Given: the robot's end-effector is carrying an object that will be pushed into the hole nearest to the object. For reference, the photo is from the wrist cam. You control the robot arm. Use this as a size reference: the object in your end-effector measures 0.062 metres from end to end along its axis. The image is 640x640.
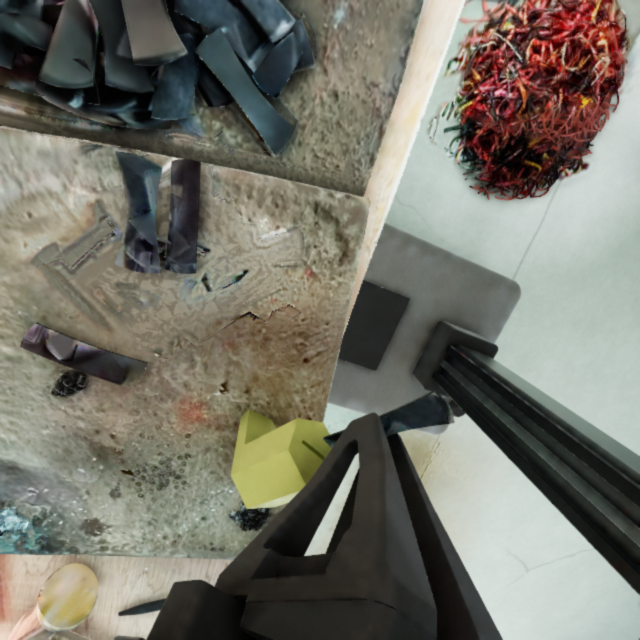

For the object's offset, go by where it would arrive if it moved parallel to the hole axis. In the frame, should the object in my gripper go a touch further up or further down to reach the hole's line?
up
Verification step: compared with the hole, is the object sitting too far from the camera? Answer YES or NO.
YES
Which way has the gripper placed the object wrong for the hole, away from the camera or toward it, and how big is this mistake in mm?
Away from the camera, 7.2 mm.
